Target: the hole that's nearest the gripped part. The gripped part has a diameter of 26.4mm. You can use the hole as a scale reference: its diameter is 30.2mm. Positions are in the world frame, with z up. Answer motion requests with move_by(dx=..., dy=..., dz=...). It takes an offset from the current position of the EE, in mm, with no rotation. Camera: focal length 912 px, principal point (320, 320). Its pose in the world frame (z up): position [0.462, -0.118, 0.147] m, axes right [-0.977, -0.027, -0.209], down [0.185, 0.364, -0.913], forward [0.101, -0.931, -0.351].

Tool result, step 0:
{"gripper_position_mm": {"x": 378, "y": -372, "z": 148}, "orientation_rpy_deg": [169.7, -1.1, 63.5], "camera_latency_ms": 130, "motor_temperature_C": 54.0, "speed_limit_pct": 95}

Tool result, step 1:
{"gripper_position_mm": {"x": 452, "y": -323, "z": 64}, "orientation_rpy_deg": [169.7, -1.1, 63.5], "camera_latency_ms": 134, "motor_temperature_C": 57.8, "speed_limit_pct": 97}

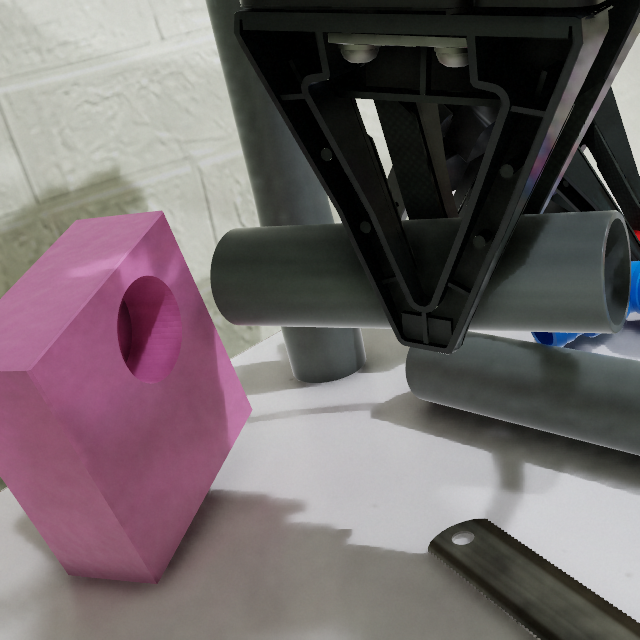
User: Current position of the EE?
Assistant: {"x": 452, "y": -323, "z": 64}
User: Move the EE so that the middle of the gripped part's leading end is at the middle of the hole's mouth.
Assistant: move_by(dx=28, dy=-1, dz=-11)
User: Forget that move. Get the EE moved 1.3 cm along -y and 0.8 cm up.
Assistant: move_by(dx=0, dy=-13, dz=8)
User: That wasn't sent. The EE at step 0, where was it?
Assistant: {"x": 378, "y": -372, "z": 148}
